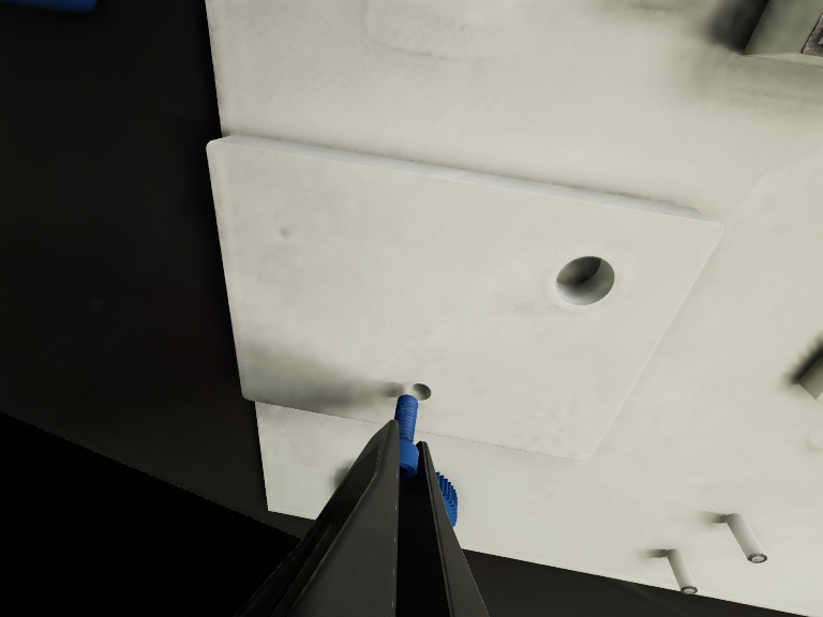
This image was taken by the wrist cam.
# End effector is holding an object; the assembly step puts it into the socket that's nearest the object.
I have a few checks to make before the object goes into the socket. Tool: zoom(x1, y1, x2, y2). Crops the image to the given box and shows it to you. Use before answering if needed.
zoom(350, 350, 480, 480)
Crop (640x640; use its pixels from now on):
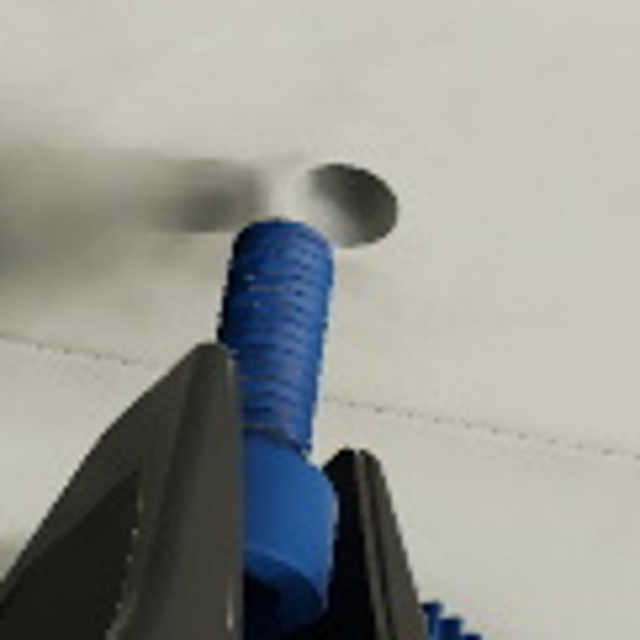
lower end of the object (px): (283, 253)
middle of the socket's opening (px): (341, 207)
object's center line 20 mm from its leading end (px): (247, 483)
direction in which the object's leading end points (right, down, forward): [0.12, -0.61, 0.78]
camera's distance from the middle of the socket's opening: 15.8 cm
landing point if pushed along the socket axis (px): (293, 197)

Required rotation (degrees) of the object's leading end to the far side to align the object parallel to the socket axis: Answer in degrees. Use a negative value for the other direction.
6

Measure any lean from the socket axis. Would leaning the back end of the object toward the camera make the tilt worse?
No

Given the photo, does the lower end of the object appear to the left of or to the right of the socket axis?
left
